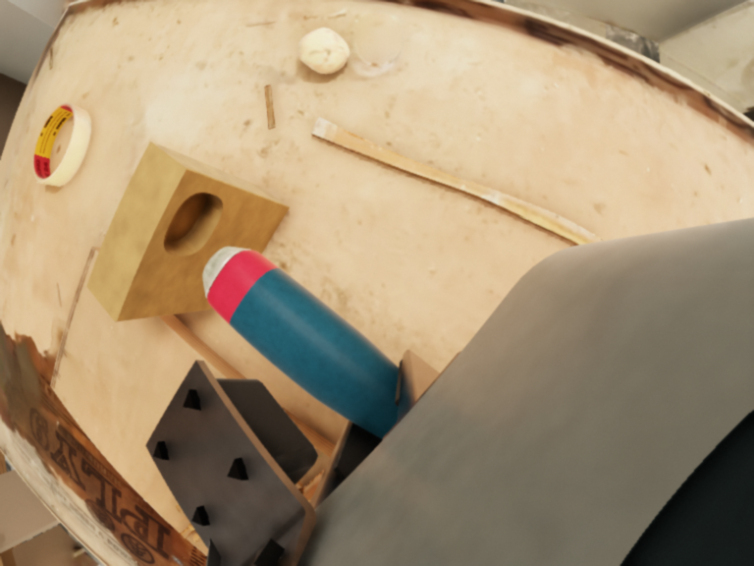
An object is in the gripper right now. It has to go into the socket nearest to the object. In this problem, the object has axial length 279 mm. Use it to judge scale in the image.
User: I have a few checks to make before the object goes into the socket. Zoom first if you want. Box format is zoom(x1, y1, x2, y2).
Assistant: zoom(50, 120, 440, 510)
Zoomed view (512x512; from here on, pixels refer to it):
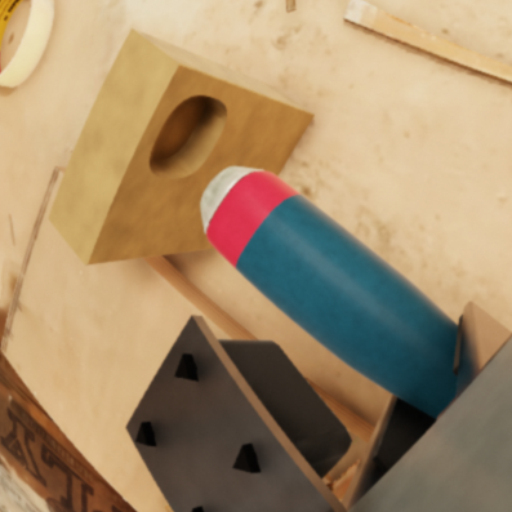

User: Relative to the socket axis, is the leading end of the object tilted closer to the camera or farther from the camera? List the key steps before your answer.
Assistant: If it were straight, the object would be seen about 59° from end-on
It's seen about 68° from end-on
Its back end leans 68 - 59 = 9° farther from the camera, so its leading end points closer to the camera
=> Closer

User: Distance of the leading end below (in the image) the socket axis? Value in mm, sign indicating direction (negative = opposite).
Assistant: 6.3

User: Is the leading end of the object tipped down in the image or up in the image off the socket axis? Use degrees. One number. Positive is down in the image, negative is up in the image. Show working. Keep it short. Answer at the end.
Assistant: Leading end at (217, 185)
50 mm back along its center line: (328, 281)
If it were straight, that would be at (328, 275)
The difference has a component of 5.3 px down in the image
At about 3.17 px/mm, that's 5.3 / 3.17 = 1.7 mm
Its back end leans asin(1.7 / 50) = 2° that way, so its leading end points up in the image
=> -2

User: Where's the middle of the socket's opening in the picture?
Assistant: (189, 138)

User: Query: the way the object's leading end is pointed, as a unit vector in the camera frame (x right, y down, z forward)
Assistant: [-0.78, -0.62, 0.02]

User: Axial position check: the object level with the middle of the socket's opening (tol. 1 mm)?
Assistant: No

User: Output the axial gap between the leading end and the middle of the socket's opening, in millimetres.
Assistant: 23.4

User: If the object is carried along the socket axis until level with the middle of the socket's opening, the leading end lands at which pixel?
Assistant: (176, 150)

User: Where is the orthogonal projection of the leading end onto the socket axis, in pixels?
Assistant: (231, 173)
